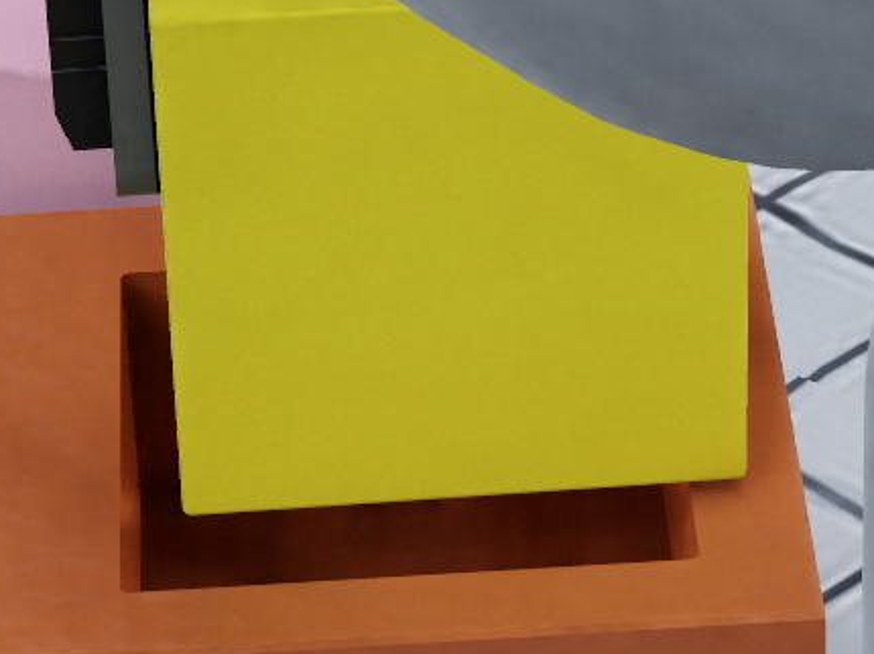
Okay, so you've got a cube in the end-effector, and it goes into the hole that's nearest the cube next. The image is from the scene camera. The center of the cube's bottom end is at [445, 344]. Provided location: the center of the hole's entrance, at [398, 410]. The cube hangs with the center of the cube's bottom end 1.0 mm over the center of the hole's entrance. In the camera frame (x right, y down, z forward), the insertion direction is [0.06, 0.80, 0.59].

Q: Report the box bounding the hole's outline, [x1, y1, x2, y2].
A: [120, 241, 700, 593]
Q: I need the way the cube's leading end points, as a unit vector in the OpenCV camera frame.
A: [0.05, 0.81, 0.59]
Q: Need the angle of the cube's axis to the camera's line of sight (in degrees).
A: 56°
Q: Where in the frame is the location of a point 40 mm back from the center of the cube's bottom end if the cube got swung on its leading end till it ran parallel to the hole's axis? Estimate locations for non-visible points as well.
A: [433, 82]
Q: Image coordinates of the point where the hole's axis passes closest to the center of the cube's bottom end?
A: [398, 404]
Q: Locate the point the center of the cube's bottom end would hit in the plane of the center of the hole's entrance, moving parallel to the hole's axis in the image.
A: [446, 350]
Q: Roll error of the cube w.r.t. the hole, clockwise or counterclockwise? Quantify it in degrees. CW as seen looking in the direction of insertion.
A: counterclockwise, 1°
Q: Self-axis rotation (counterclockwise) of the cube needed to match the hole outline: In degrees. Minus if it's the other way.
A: -1
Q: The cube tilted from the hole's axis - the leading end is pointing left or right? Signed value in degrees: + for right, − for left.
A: 0
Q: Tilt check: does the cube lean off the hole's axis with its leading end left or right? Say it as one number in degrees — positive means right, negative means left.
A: 0
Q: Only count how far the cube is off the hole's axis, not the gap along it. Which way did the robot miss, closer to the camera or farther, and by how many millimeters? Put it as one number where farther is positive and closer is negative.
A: +12.8 mm
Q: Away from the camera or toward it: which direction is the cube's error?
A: Away from the camera.
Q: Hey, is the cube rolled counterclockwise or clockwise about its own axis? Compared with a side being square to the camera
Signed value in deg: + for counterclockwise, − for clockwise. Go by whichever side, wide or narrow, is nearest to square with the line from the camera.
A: 3
